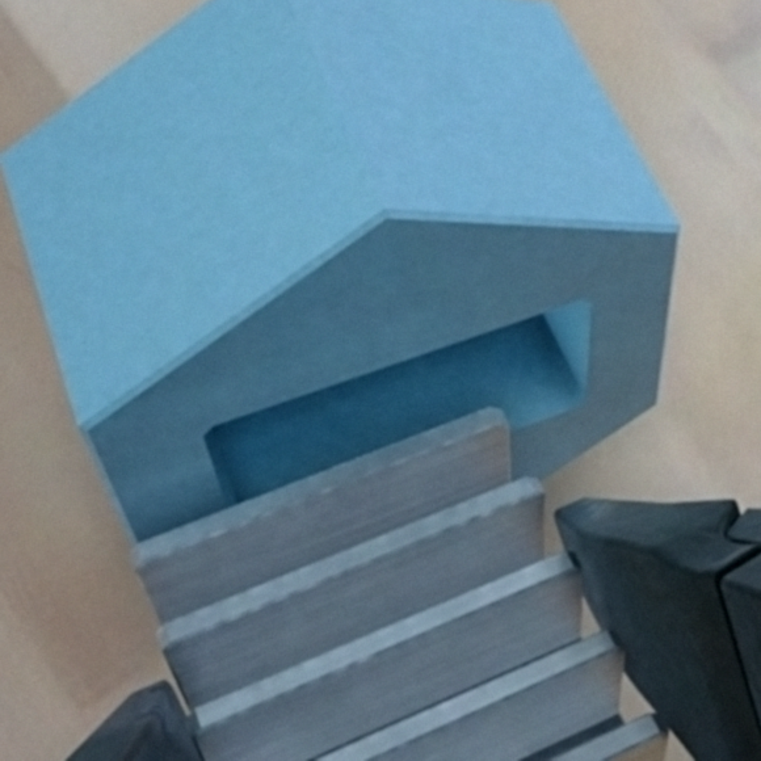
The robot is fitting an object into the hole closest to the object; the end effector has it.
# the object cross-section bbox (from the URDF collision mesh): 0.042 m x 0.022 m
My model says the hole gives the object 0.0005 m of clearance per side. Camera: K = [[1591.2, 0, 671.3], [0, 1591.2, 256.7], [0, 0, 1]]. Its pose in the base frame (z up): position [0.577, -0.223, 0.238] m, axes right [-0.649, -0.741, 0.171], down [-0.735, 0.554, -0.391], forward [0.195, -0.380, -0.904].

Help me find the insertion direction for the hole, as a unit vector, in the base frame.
[0.93, -0.29, -0.24]
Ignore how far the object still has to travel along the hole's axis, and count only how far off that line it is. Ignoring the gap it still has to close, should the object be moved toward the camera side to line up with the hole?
Yes
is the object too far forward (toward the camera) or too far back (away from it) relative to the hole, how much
too far back, 9 mm
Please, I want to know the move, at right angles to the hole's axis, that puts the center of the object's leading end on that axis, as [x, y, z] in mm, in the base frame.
[-1.1, -11.5, 10.0]
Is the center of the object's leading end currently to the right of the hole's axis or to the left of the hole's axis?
left
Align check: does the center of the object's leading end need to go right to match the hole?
yes
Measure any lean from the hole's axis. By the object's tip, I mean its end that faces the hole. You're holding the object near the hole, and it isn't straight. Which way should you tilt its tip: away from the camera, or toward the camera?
toward
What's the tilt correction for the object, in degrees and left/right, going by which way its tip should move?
2° right
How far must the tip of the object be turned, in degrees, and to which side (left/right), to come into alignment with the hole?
2 degrees, right
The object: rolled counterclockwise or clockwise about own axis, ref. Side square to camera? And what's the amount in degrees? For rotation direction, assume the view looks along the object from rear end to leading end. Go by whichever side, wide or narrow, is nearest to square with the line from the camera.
5° clockwise
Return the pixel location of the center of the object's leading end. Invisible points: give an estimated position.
(331, 520)
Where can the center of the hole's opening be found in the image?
(410, 416)
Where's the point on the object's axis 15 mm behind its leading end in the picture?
(379, 632)
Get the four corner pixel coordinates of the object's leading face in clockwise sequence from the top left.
(125, 546), (500, 401), (504, 498), (165, 637)
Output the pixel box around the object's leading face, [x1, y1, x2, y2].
[125, 401, 504, 637]
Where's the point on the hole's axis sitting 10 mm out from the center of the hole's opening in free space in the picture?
(442, 490)
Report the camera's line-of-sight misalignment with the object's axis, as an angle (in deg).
61
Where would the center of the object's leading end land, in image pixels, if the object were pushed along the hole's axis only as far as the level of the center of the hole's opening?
(321, 495)
